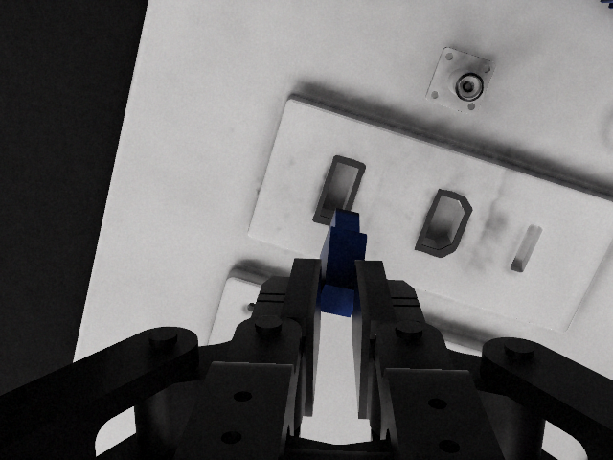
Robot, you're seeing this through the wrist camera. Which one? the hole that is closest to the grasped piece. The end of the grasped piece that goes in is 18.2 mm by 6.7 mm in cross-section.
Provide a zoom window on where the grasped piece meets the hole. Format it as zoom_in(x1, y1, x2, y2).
zoom_in(230, 150, 440, 360)
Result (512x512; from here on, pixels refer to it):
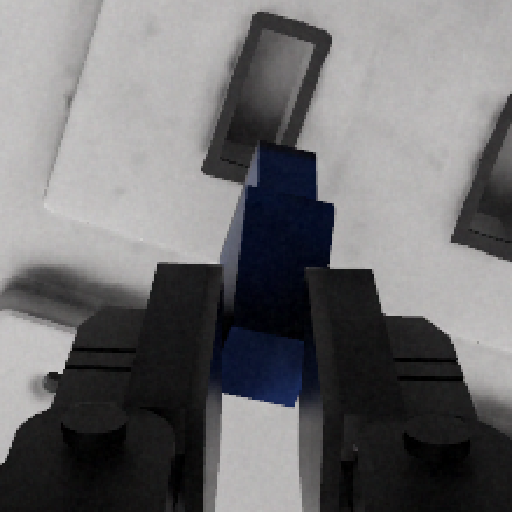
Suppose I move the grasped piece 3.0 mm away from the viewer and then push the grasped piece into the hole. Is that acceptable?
No. That move goes the wrong way. Swing the grasped piece's tail end 19° toward the viewer, pivoting on its leading end. Roll it 3° clockwise, as seen from its tail end. Move the grasped piece 3.0 mm toward the viewer. Then slide it straight in.
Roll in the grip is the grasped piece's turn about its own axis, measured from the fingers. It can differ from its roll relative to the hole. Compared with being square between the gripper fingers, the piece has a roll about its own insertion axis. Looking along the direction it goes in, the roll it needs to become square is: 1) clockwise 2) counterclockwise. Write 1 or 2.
2
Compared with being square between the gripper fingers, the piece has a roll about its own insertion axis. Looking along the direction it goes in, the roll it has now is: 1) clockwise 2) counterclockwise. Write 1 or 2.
1
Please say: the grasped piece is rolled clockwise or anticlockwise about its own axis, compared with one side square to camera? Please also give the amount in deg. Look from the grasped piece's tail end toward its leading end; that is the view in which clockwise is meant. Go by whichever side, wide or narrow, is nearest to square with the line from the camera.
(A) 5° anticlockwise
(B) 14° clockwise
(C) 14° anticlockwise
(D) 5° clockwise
B
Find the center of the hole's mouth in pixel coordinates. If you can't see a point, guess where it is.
(266, 102)
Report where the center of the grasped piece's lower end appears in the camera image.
(266, 207)
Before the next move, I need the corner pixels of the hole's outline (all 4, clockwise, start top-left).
(262, 27), (316, 44), (270, 175), (217, 159)
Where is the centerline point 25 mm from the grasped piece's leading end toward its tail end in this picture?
(263, 361)
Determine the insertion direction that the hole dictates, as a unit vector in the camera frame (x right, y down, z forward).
[0.05, -0.33, 0.94]
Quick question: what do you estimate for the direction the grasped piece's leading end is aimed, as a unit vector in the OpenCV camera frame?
[0.05, -0.63, 0.78]
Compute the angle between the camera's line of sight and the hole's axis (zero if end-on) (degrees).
16°
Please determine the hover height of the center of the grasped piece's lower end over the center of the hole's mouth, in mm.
32.9 mm
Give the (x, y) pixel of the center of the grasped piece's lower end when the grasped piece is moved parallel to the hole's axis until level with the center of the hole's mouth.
(265, 124)
